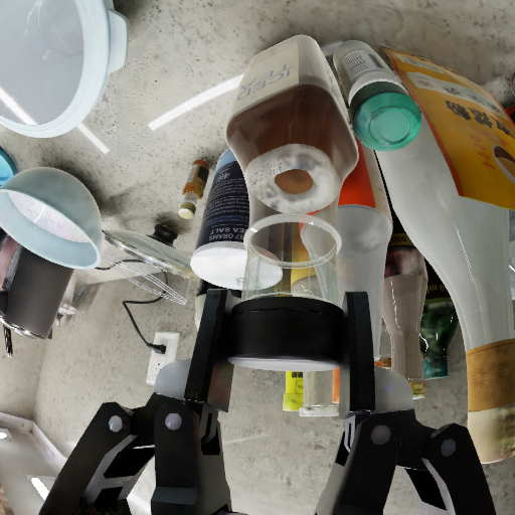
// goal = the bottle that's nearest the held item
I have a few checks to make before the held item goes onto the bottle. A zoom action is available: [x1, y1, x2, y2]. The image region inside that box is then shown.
[210, 230, 400, 420]
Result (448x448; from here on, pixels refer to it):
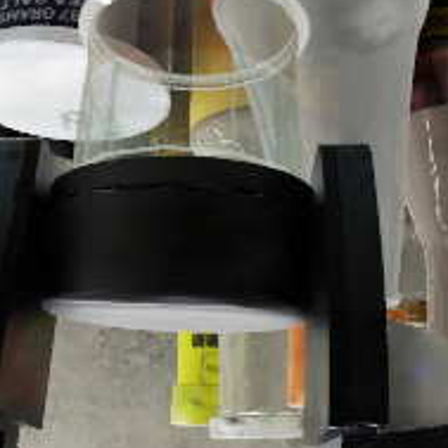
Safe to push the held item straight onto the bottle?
Yes. It's lined up and straight, so slide it straight on.
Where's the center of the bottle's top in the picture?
(184, 188)
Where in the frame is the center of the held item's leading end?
(183, 200)
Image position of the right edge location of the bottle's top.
(298, 193)
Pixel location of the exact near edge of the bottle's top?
(187, 145)
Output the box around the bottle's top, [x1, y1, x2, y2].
[72, 145, 300, 219]
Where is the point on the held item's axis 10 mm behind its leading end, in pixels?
(179, 265)
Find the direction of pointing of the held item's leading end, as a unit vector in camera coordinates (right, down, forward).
[0.09, -0.87, 0.49]
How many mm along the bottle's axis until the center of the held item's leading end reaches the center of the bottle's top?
1.8 mm
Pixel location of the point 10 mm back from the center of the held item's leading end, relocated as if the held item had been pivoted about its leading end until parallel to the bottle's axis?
(178, 265)
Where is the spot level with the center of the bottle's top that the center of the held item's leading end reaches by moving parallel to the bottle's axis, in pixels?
(183, 188)
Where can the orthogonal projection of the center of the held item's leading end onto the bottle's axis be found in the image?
(184, 200)
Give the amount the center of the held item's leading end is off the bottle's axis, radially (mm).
0.2
